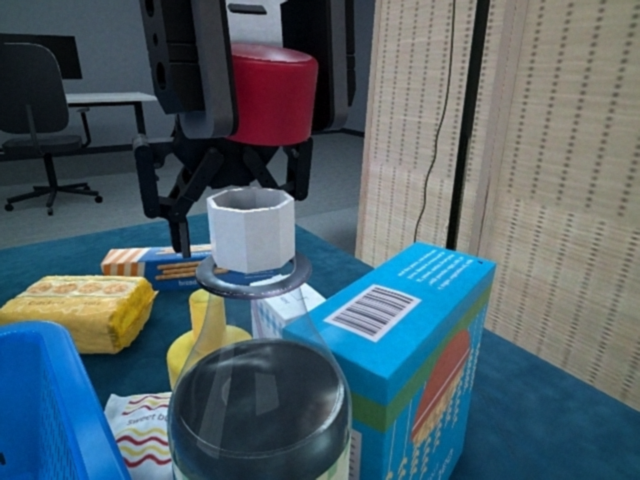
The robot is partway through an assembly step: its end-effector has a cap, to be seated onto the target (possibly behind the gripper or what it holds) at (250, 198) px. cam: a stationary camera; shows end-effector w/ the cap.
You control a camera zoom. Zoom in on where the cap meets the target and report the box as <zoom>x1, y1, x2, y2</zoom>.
<zoom>150, 20, 370, 240</zoom>
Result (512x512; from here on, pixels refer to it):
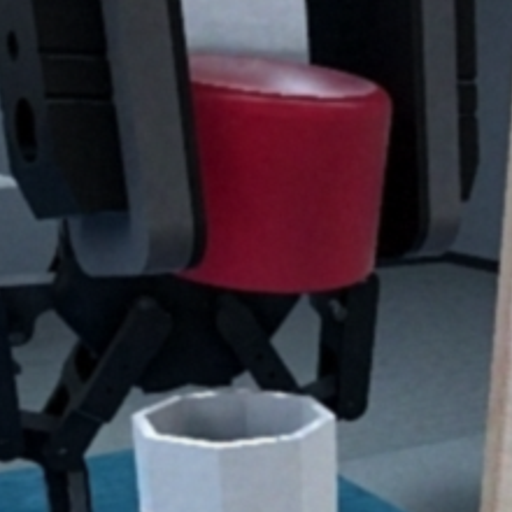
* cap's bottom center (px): x=256, y=251
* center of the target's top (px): x=233, y=415
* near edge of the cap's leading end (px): x=258, y=291
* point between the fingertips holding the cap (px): x=269, y=204
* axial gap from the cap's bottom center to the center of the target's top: 17.5 mm
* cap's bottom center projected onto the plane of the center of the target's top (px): x=262, y=386
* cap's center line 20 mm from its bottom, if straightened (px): x=249, y=78
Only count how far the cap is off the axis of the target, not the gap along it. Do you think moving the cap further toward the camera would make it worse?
No
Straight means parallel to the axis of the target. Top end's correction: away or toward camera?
away
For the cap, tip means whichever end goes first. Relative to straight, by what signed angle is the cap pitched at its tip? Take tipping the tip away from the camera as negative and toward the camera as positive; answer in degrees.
-10°
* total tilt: 11 degrees
